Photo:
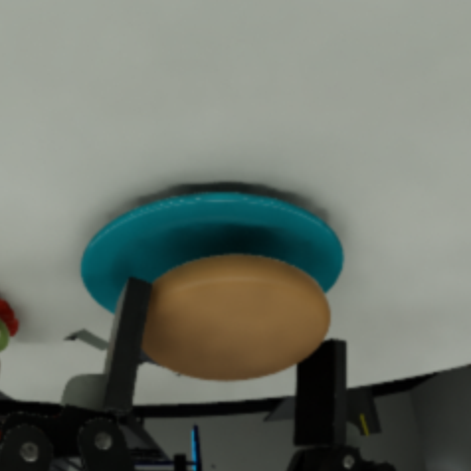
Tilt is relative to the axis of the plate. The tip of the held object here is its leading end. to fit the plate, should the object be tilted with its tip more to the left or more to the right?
left
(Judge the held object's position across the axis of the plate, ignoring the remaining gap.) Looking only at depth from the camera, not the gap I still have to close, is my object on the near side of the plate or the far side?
It's on the near side.
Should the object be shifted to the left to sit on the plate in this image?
Yes
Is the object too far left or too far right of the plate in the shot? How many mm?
Right, 6.0 mm
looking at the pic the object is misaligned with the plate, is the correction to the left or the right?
to the left
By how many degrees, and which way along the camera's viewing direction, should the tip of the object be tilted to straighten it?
11° toward the camera
